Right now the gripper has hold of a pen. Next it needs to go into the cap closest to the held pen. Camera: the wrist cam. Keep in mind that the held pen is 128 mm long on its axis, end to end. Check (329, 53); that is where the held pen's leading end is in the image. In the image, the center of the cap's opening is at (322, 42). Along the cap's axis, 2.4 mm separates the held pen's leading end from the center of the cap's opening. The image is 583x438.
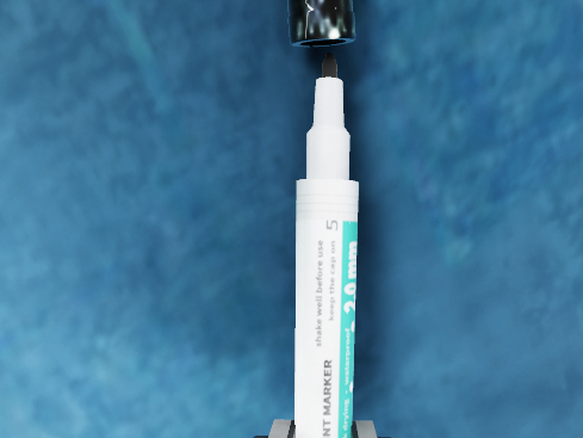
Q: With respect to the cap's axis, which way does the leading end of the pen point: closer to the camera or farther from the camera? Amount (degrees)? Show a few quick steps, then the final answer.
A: If it were straight, the pen would be seen about 85° from end-on
It's seen about 72° from end-on
Its rear end leans 85 - 72 = 13° closer to the camera, so its leading end points farther from the camera
Answer: Farther, 13 degrees

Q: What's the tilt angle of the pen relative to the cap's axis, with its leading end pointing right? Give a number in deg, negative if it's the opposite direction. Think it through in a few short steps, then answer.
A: Leading end at (329, 53)
50 mm back along its center line: (326, 252)
If it were straight, that would be at (343, 246)
The difference has a component of 16.9 px left
At about 3.54 px/mm, that's 16.9 / 3.54 = 4.8 mm
Its rear end leans asin(4.8 / 50) = 6° that way, so its leading end points right
Answer: 6

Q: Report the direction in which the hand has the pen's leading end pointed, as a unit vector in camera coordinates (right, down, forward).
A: [0.02, -0.98, -0.17]

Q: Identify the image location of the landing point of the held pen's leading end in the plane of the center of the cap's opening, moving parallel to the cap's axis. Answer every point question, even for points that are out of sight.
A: (329, 43)
